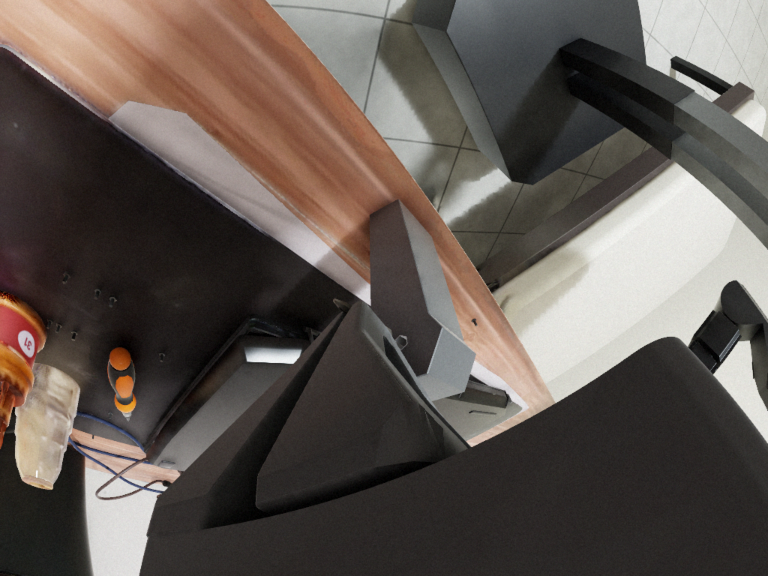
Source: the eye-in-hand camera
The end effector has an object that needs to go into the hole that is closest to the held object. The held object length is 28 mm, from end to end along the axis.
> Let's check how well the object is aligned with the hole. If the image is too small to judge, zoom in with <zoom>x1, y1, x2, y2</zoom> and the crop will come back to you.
<zoom>330, 280, 430, 380</zoom>
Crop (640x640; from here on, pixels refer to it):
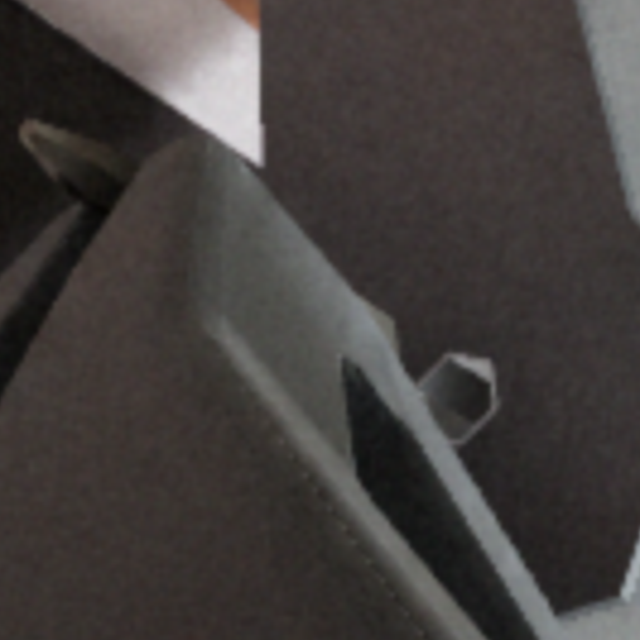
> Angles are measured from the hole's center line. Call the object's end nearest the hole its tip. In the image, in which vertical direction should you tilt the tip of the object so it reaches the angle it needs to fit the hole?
Up
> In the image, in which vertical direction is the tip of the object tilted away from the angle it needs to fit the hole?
Down
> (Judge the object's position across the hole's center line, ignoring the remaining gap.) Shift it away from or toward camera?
Toward
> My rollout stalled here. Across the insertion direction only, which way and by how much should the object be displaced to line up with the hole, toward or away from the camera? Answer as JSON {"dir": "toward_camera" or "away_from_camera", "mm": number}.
{"dir": "toward_camera", "mm": 2.5}
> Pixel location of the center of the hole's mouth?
(454, 398)
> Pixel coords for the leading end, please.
(365, 349)
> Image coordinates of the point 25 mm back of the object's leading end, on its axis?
(68, 156)
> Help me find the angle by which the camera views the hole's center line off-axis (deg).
37°
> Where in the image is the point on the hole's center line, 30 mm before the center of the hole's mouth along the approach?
(106, 193)
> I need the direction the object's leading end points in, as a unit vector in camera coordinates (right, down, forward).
[0.54, 0.45, 0.71]
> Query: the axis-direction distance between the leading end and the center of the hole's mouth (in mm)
5.7 mm
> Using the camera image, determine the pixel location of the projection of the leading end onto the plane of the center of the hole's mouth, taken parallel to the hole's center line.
(422, 382)
